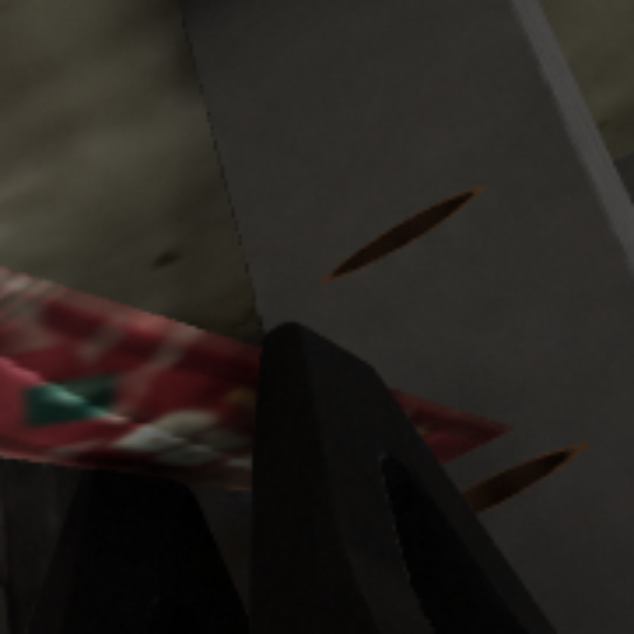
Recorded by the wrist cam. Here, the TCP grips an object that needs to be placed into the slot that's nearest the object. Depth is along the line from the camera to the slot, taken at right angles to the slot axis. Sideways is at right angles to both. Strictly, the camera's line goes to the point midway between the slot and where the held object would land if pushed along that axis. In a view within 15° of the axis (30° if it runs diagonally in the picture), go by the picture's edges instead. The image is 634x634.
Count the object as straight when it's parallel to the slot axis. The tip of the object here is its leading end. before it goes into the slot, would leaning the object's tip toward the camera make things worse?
no
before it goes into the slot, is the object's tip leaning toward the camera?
no
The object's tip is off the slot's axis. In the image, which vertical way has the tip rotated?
Up
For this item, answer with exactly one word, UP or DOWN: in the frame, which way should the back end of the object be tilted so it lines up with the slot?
UP
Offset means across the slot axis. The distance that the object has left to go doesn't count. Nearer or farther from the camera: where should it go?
nearer
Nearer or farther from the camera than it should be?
farther
